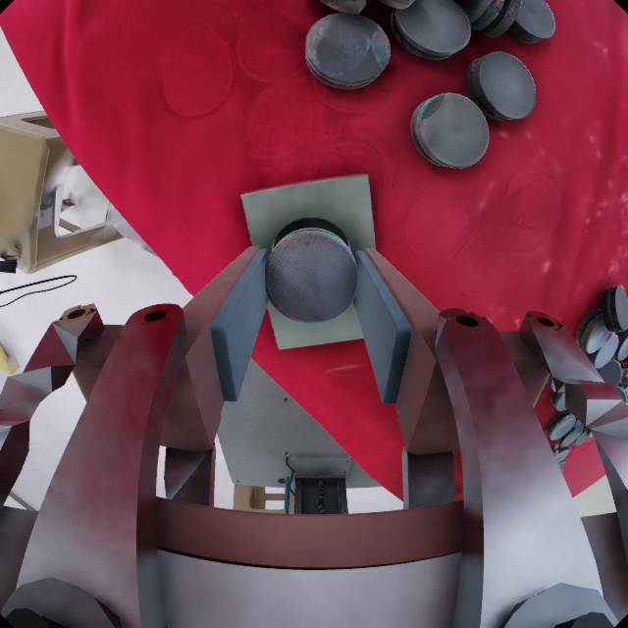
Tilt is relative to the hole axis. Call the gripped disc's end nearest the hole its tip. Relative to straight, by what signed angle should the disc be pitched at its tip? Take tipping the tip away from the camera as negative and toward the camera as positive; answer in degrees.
+6°
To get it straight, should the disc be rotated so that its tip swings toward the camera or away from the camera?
Toward the camera
